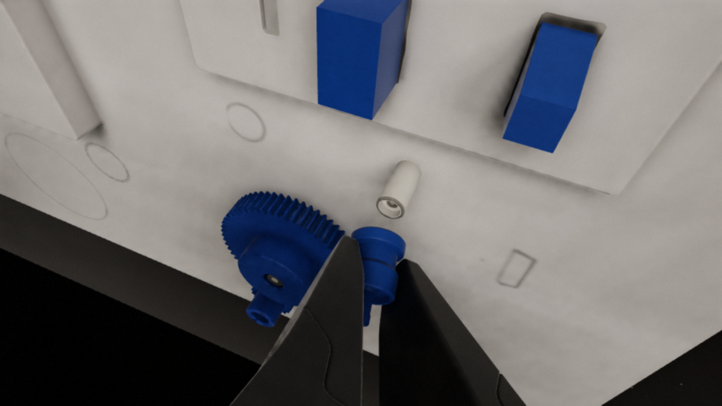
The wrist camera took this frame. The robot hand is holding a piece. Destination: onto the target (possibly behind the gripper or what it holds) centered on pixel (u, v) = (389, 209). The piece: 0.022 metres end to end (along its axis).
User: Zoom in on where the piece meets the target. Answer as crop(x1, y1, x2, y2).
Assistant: crop(280, 170, 450, 340)
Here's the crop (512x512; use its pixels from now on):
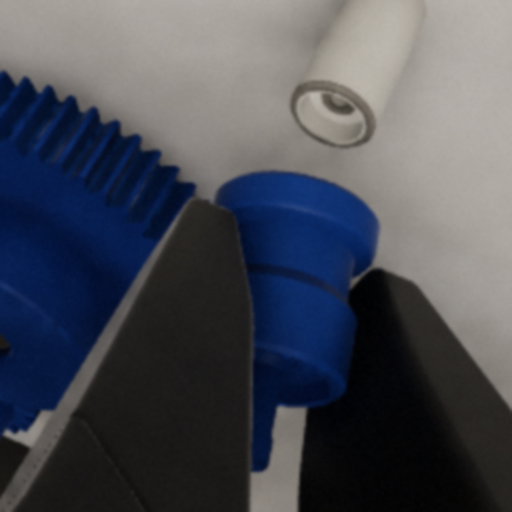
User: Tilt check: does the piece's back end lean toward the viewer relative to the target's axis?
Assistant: no
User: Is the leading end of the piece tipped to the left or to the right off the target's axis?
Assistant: left
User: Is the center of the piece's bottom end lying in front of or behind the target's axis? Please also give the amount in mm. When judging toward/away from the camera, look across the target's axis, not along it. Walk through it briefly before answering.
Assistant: Leading end at [297, 211], target at [330, 118]
Gap along the axis ≈ 12.6 mm
Pushed straight on, it lands at [345, 111]
Its miss has a component of 12.1 px toward the viewer
Scale that way ≈ 7.01 px/mm
Offset = 12.1 / 7.01 = 1.7 mm
=> 1.7 mm in front
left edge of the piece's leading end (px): [215, 189]
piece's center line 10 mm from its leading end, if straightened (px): [253, 302]
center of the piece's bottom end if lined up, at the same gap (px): [281, 217]
